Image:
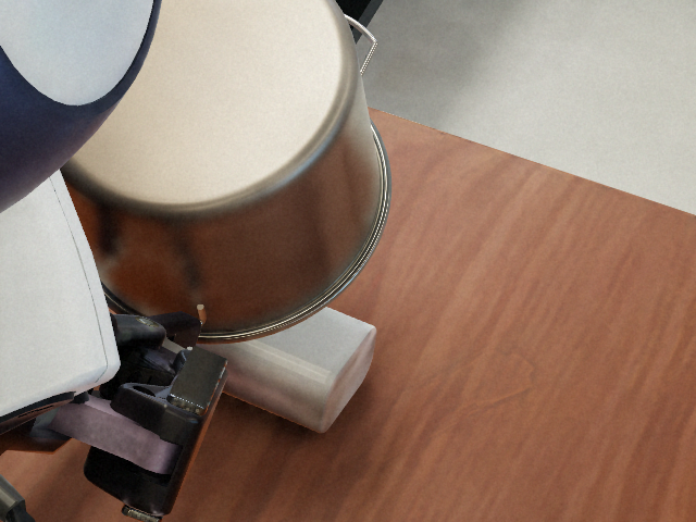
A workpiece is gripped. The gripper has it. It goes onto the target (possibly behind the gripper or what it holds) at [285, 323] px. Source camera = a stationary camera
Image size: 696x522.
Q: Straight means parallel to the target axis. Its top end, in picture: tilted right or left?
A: left
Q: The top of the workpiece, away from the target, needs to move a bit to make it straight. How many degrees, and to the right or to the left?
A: 11° to the right
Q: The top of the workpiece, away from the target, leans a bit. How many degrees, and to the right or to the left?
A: 11° to the left
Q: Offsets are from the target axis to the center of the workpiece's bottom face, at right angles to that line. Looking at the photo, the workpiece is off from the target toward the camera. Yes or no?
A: No
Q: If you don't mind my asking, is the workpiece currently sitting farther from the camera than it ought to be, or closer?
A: farther
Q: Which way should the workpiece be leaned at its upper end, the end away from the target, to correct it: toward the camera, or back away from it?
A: Back away from it
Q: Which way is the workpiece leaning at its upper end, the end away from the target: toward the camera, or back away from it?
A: Toward the camera
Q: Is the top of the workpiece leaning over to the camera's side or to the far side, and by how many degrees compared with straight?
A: To the camera's side, 22 degrees.
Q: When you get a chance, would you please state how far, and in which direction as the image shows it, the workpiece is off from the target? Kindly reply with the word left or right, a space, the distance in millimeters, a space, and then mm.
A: left 21.4 mm
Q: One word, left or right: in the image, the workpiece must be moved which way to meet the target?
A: right
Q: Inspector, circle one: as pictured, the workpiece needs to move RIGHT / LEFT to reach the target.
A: Right
